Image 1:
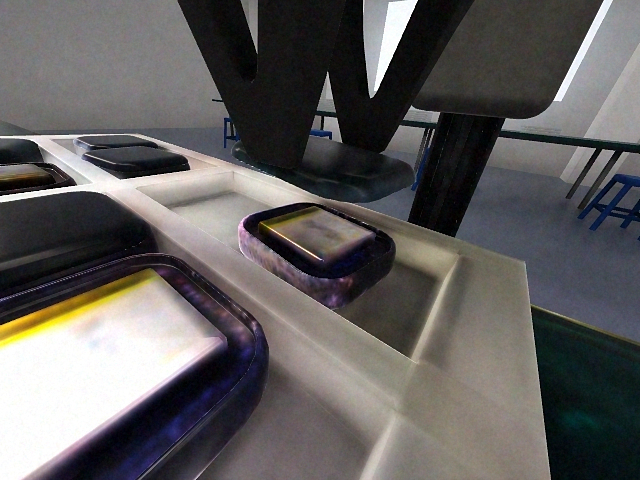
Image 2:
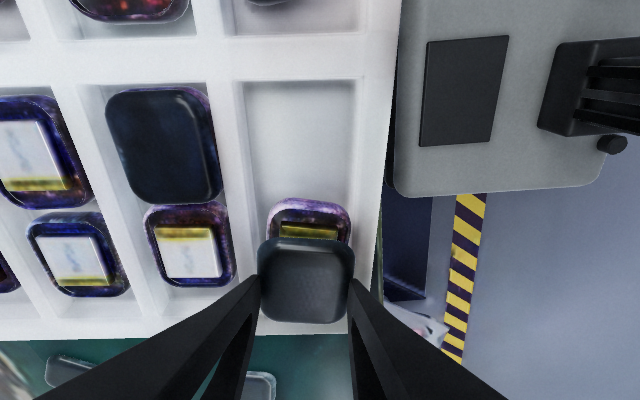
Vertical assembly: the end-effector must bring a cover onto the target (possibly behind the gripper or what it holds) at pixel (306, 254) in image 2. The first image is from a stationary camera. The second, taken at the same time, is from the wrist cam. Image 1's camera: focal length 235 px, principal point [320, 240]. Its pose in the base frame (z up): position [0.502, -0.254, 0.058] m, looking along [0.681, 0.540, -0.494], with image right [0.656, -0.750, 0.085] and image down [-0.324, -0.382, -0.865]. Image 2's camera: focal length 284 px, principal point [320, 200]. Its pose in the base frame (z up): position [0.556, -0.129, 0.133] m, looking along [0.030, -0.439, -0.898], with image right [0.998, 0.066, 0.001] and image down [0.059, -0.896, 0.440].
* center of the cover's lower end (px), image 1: [323, 165]
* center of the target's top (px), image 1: [317, 226]
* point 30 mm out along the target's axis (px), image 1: [326, 123]
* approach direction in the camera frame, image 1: [-0.09, 0.87, 0.49]
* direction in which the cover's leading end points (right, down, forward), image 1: [-0.13, 0.84, 0.53]
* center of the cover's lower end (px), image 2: [304, 283]
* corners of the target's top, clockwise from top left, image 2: [279, 224], [339, 230], [331, 280], [276, 275]
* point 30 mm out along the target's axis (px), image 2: [303, 302]
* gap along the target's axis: 19.4 mm
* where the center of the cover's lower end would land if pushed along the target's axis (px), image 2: [306, 254]
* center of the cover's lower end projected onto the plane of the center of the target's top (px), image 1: [318, 226]
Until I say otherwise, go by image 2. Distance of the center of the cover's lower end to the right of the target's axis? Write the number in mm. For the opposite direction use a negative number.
+0.1
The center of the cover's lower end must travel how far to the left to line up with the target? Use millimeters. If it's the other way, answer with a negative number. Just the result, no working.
+0.1
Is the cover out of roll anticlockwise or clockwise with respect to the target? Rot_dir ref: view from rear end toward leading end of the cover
anticlockwise
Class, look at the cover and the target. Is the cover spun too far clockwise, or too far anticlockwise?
anticlockwise
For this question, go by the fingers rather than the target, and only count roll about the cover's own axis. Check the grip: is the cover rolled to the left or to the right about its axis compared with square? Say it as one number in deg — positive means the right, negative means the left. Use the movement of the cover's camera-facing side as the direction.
+1
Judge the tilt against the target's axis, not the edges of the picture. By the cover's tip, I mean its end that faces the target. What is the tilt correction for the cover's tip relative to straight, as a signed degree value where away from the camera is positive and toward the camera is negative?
+4°
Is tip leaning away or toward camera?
toward
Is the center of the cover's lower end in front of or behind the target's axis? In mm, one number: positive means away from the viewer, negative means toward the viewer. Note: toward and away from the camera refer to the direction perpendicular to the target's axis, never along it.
+0.1
